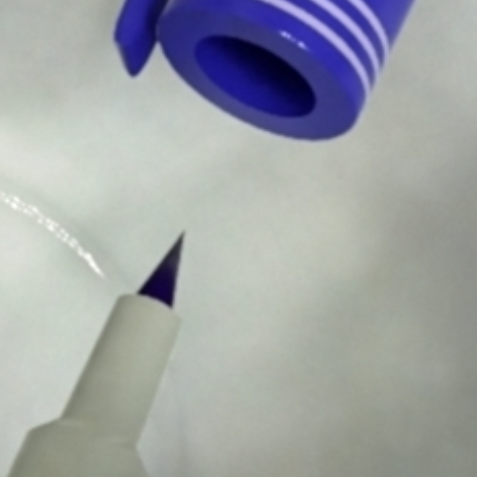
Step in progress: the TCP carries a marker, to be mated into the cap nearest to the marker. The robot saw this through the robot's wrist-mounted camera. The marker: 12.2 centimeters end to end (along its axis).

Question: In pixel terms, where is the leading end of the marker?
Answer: (185, 229)

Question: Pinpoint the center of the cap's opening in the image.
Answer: (254, 77)

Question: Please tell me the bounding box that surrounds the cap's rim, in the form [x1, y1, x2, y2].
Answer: [194, 35, 315, 117]

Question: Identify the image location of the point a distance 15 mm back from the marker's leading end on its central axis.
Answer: (116, 391)

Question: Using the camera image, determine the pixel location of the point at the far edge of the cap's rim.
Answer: (241, 102)

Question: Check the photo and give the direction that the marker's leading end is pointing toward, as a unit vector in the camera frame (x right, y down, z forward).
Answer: [0.31, -0.83, 0.47]

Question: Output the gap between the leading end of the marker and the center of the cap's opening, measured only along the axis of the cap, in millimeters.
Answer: 14.1 mm

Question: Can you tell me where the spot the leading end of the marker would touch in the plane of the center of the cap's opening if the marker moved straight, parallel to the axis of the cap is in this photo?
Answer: (259, 88)

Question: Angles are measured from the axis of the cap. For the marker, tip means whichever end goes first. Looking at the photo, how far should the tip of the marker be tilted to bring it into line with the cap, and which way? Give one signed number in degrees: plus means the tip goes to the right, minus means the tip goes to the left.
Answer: 4.4°

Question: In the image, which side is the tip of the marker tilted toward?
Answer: Left

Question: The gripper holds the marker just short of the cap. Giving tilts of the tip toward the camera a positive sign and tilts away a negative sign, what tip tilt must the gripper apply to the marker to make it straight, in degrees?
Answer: +5.1°

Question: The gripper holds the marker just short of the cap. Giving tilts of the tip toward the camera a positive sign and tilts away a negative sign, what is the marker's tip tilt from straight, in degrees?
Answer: -5.1°

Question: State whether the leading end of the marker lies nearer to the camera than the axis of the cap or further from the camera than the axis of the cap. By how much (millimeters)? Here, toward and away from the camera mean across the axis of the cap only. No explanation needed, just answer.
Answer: further, 1.6 mm
